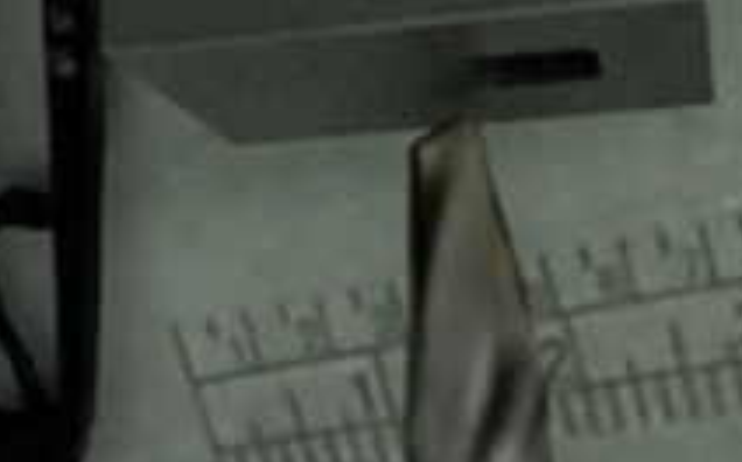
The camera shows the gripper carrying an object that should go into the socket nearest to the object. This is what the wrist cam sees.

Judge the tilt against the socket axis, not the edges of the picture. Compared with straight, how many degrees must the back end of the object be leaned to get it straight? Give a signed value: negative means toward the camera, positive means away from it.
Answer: -13.7°
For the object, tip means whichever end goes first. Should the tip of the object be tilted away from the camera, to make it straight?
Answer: Yes
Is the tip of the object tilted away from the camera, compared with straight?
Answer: No
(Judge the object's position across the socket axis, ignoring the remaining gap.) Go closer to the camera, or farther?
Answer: Closer.
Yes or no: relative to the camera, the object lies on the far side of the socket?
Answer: Yes
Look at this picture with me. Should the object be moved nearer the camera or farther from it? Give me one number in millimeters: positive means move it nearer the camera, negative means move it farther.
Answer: +7.1 mm
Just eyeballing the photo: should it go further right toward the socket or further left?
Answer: It should go further right.
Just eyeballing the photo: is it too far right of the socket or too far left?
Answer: It's too far left.
